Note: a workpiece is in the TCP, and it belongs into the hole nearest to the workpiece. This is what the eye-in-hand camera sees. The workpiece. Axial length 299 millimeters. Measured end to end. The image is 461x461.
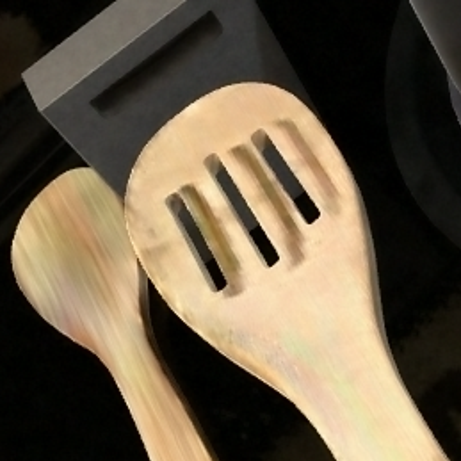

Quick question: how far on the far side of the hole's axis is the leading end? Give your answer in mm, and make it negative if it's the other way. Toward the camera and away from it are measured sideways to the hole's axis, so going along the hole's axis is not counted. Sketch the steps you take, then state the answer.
Leading end at (187,117), hole at (158,69)
Gap along the axis ≈ 44.1 mm
Pushed straight in, it lands at (138,35)
Its miss has a component of 39.1 px towards the camera
Scale that way ≈ 3.47 px/mm
Offset = 39.1 / 3.47 = 11.3 mm
Final answer: -11.3
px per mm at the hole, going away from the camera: 3.3
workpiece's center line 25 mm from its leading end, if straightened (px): (218,169)
